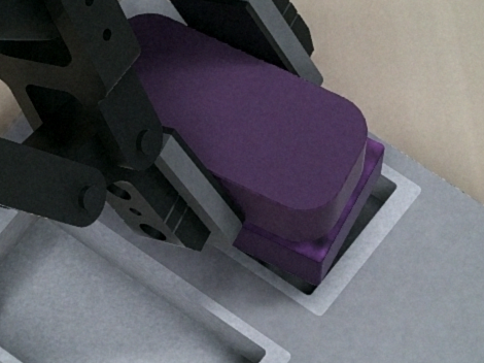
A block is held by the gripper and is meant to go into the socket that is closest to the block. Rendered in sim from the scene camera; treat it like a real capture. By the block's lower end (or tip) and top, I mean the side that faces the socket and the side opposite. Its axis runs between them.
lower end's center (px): x=225, y=170
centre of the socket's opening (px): x=237, y=163
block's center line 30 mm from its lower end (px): x=225, y=114
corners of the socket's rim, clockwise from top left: x=169, y=35, x=398, y=185, x=309, y=298, x=78, y=141
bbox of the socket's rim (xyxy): [78, 35, 398, 298]
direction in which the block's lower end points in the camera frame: [0.01, 0.41, 0.91]
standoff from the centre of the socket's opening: 0.3 cm
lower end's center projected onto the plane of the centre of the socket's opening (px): x=225, y=175
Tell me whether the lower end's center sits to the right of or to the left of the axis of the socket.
left
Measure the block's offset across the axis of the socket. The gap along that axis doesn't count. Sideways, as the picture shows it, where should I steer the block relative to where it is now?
Further right
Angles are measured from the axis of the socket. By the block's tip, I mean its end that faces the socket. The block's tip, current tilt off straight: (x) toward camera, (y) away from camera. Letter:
y
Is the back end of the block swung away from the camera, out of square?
No
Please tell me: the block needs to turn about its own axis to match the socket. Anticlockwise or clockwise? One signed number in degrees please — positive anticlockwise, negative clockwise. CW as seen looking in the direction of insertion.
-10
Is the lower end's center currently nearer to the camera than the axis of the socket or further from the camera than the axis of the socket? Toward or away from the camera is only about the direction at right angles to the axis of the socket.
nearer
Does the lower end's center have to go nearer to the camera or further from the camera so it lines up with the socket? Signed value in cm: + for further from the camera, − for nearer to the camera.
0.3
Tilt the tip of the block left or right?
Right
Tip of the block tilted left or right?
Left
